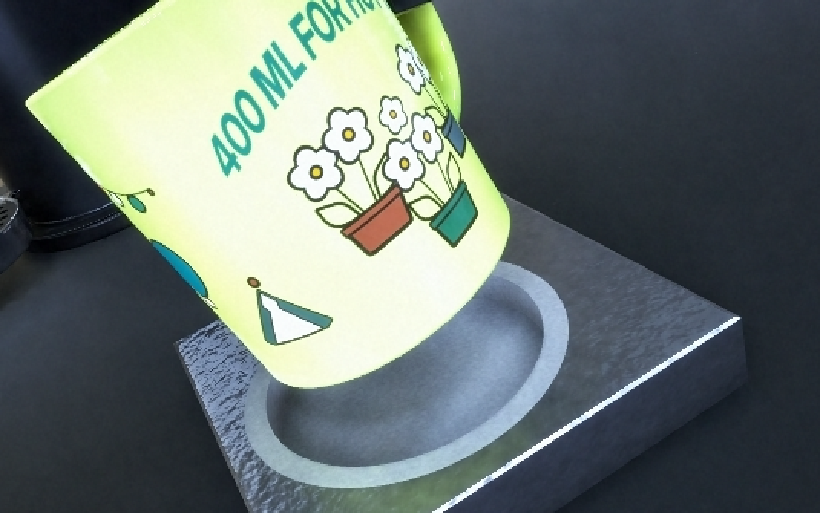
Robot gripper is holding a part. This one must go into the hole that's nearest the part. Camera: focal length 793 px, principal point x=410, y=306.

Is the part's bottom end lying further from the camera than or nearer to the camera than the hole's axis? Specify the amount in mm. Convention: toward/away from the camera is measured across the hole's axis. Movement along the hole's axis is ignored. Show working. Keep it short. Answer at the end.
Lower end at x=386, y=285, hole at x=400, y=355
Gap along the axis ≈ 16.8 mm
Pushed straight in, it lands at x=404, y=328
Its miss has a component of 23.7 px further from the camera
Scale that way ≈ 1.92 px/mm
Offset = 23.7 / 1.92 = 12.3 mm
So: Further, 12.3 mm
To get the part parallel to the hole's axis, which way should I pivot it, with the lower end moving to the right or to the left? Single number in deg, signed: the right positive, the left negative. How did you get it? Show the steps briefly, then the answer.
Lower end at x=386, y=285
50 mm back along its center line: x=284, y=147
If it were straight, that would be at x=323, y=132
The difference has a component of 42.7 px to the left
At about 3.81 px/mm, that's 42.7 / 3.81 = 11.2 mm
Its top leans asin(11.2 / 50) = 13° that way, so its lower end points to the right
So: -13
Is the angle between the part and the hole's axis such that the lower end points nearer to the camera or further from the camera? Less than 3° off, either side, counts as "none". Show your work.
If it were straight, the part would be seen about 59° from end-on
It's seen about 66° from end-on
Its top leans 66 - 59 = 7° further from the camera, so its lower end points nearer to the camera
So: Nearer
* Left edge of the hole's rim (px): x=266, y=411
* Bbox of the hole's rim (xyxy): [266, 270, 542, 466]
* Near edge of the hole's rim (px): x=438, y=449
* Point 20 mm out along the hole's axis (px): x=378, y=302
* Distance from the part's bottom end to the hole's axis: 13.0 mm
